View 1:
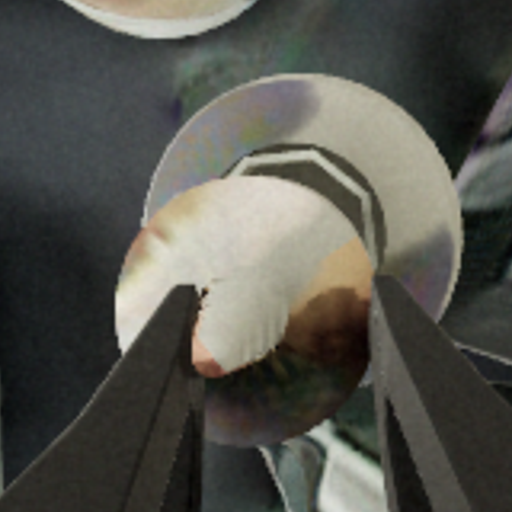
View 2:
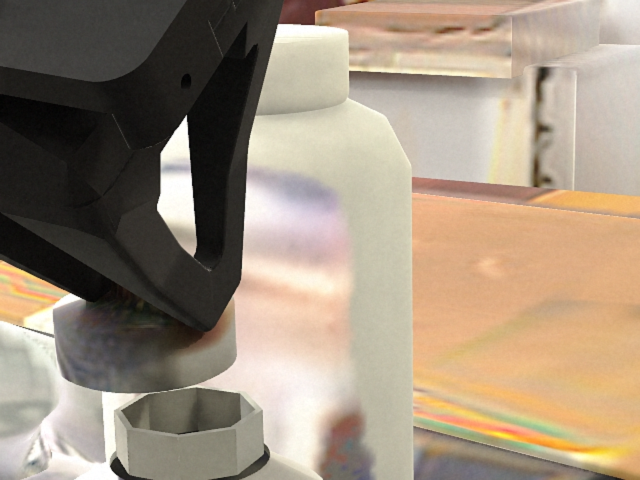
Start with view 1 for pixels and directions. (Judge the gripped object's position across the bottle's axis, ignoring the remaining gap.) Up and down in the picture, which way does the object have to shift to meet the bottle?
Up
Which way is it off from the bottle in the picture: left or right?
Left
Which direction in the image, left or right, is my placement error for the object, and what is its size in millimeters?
Left, 3.9 mm
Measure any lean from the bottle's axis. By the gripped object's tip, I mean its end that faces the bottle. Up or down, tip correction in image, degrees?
Down 2°
